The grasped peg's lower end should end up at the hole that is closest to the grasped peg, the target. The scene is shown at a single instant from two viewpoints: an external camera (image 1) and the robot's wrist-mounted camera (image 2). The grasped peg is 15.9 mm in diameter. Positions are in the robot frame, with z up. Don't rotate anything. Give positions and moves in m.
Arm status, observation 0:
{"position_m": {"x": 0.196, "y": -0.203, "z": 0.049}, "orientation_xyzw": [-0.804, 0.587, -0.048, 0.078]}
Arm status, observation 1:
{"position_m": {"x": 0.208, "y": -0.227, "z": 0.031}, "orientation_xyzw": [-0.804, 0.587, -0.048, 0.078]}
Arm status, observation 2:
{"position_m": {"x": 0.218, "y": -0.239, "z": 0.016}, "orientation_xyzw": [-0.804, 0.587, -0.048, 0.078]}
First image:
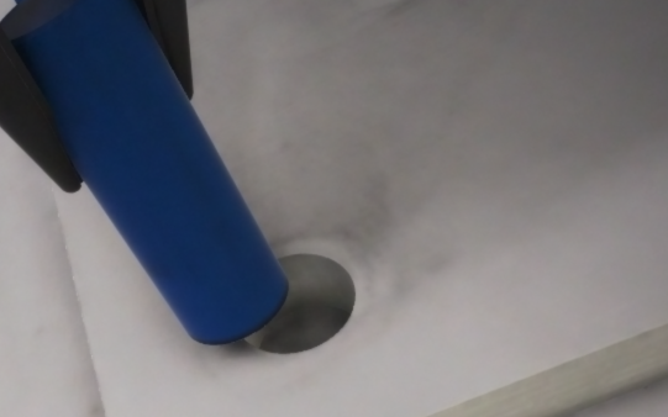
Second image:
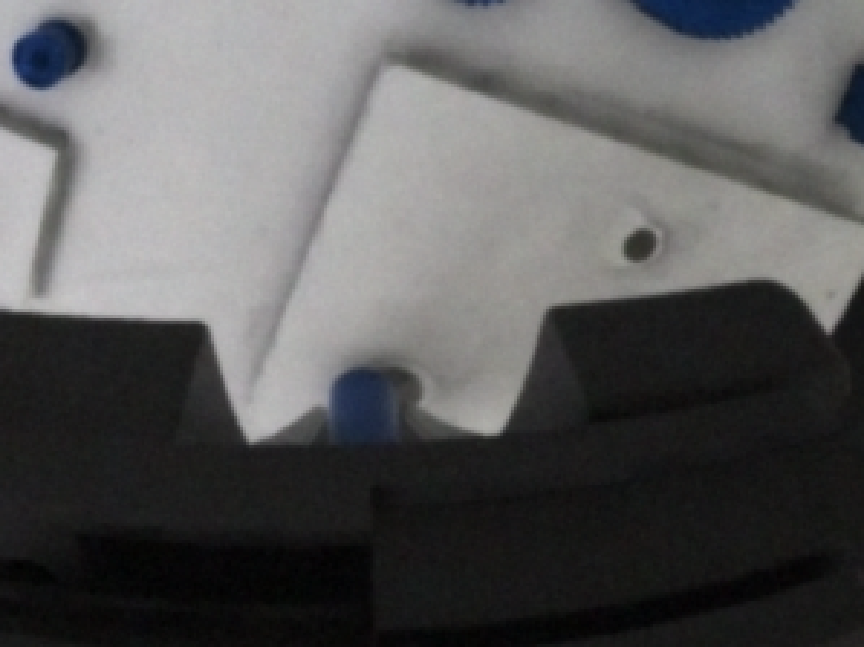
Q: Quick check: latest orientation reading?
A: [-0.804, 0.587, -0.048, 0.078]

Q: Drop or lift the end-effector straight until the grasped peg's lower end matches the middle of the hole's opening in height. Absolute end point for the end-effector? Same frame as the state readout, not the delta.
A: {"x": 0.218, "y": -0.239, "z": 0.012}
